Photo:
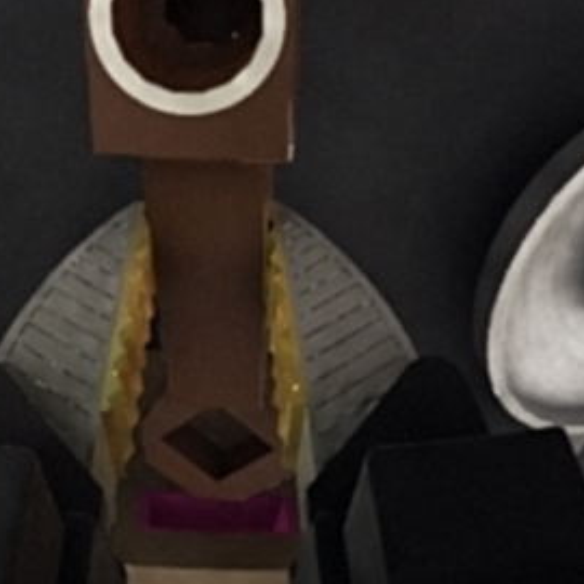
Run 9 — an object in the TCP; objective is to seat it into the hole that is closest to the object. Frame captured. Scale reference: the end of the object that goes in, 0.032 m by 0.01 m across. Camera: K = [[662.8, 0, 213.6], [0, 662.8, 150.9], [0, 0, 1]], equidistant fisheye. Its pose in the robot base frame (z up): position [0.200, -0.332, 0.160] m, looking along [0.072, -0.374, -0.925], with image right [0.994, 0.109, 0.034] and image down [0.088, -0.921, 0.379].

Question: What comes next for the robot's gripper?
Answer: Swing the object's tail end 7 degrees right, pivoting on its leading end. Twist it 11 degrees counterclockwise, as seen from its tail end. Shift the object 1 mm right. Then slide it straight in.

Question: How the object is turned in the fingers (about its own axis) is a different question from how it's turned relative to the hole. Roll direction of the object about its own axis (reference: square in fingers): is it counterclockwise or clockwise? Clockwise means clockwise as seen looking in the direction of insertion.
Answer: clockwise

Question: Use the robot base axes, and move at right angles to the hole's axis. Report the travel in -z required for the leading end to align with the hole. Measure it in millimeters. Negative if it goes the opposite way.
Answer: 0

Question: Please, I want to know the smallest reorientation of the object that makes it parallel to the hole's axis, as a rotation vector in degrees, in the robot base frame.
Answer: [3, 0, -7]

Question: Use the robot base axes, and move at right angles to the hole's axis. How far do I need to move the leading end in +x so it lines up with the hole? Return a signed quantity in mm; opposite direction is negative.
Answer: 1

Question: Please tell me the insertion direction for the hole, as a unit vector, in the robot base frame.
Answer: [0.00, -1.00, 0.00]

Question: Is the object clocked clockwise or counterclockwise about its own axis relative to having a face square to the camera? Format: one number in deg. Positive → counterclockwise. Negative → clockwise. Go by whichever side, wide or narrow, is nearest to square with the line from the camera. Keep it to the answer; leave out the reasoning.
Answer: -9

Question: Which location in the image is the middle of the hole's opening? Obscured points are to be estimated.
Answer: [218, 512]

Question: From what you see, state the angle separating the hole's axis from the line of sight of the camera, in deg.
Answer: 37

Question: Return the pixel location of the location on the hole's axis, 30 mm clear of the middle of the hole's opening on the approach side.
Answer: [234, 430]

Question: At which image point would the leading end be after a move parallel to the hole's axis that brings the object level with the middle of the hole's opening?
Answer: [215, 513]
